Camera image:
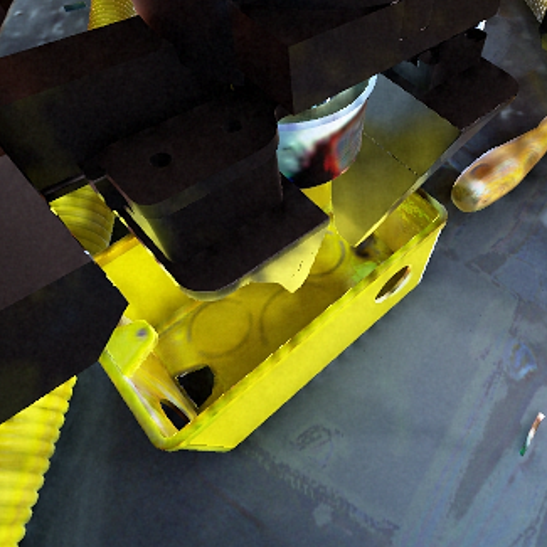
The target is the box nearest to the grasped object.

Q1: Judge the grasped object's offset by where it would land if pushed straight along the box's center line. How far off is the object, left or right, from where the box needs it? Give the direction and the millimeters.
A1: 17 mm right

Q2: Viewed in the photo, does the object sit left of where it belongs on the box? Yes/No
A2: No

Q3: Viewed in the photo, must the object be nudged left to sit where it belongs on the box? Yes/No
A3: Yes

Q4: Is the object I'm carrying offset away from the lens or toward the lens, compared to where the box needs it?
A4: It's offset away from the lens.

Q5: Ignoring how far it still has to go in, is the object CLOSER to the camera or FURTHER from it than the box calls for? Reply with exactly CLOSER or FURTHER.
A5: FURTHER

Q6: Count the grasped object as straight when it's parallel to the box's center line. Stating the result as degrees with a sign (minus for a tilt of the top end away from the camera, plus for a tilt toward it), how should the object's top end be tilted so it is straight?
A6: -3.2°

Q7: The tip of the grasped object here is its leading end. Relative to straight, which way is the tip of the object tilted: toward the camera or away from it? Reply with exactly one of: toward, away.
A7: away

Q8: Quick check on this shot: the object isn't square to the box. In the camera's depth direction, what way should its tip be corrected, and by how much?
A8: Toward the camera, 3.2°
